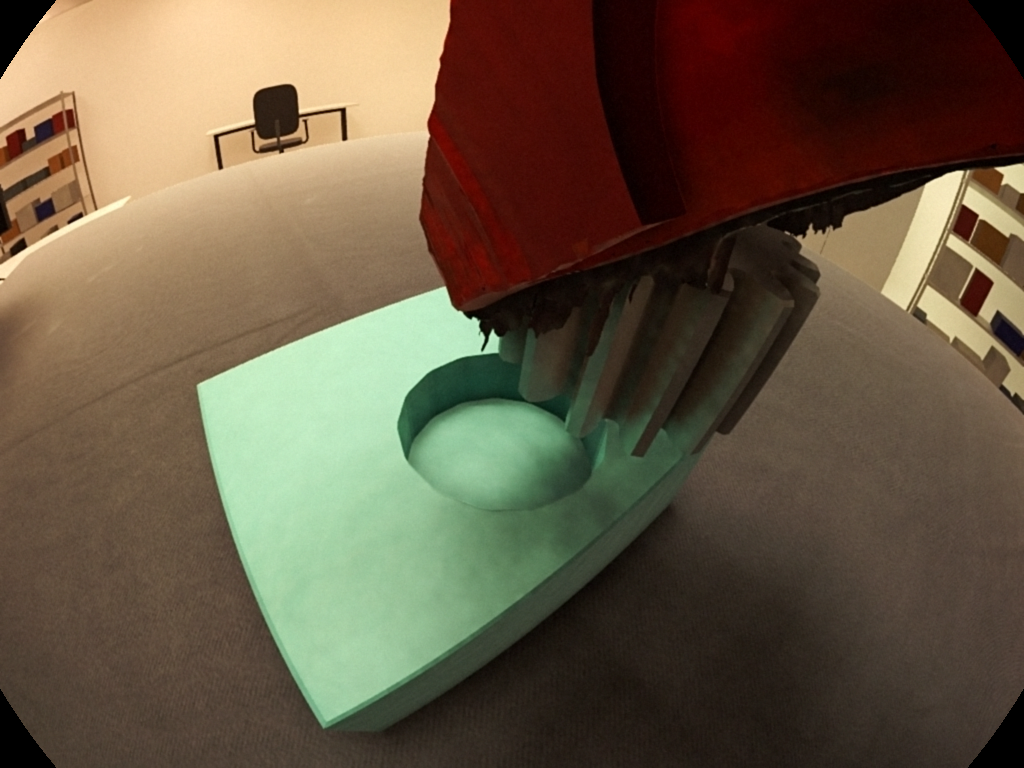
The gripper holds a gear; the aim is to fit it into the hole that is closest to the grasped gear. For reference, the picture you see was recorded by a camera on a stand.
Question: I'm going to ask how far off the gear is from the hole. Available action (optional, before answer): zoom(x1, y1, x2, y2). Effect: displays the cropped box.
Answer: zoom(260, 190, 820, 750)
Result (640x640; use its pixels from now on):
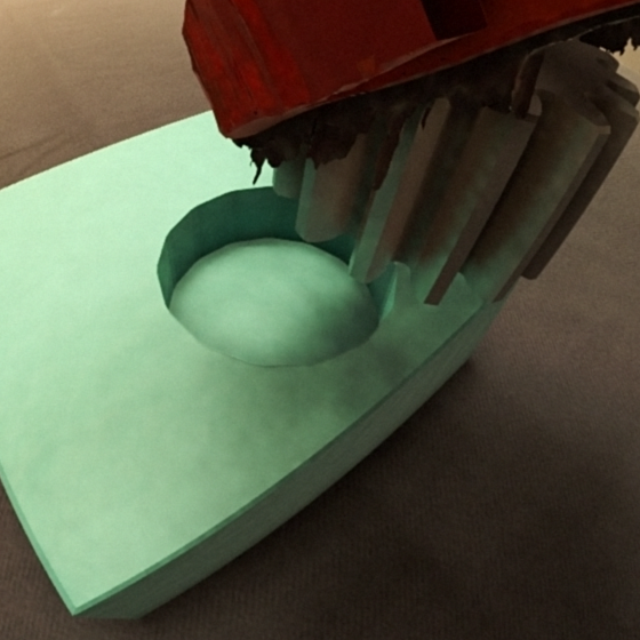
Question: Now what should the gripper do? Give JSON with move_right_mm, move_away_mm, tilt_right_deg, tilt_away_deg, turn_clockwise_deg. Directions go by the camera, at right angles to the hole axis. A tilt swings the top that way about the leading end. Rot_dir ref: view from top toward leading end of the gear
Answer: {"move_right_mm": -19.5, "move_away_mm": 0.9, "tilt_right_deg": -2, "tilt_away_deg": 4, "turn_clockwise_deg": 0}
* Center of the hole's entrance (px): [278, 260]
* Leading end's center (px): [419, 183]
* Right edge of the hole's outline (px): [397, 285]
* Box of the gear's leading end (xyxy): [272, 103, 550, 308]
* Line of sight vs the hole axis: 43°
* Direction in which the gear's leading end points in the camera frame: [-0.10, 0.69, 0.72]
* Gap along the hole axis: 0.023 m
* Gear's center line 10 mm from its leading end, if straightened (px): [437, 123]
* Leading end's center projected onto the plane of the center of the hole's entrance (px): [385, 287]
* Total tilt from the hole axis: 4°
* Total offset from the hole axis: 0.020 m
